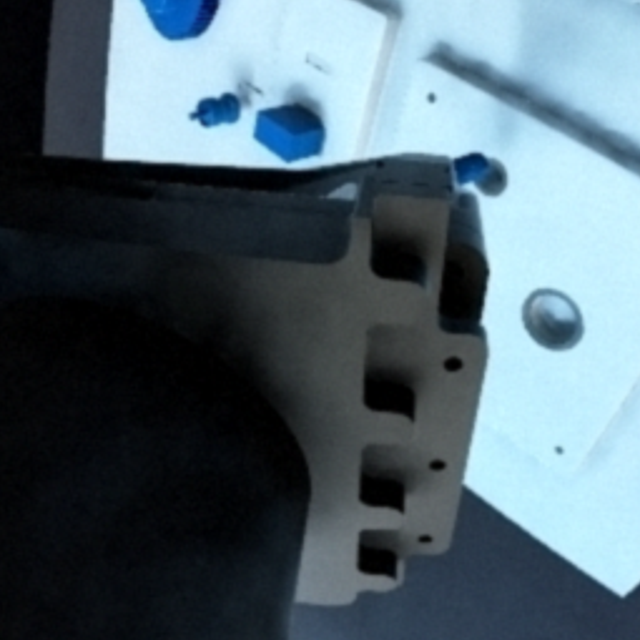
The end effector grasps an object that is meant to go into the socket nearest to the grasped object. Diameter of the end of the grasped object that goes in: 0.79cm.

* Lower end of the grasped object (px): [478, 165]
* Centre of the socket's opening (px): [489, 177]
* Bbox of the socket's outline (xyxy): [477, 163, 502, 190]
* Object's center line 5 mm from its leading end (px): [467, 168]
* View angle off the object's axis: 42°
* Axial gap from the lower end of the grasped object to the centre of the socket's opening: 10.9 mm
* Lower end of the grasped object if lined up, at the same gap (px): [470, 185]
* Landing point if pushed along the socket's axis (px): [497, 157]
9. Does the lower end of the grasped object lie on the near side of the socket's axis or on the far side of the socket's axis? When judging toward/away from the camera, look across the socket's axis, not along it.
Near side
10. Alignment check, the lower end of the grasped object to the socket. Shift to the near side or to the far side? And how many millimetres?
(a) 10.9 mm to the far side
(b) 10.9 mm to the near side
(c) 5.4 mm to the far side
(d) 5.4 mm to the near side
c
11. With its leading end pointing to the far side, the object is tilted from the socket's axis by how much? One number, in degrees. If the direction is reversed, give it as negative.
-7
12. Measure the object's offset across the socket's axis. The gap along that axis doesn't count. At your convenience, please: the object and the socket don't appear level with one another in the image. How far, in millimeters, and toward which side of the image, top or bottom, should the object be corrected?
Toward the bottom, 4.7 mm
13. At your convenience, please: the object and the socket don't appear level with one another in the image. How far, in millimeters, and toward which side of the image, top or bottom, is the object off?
Toward the top, 4.7 mm
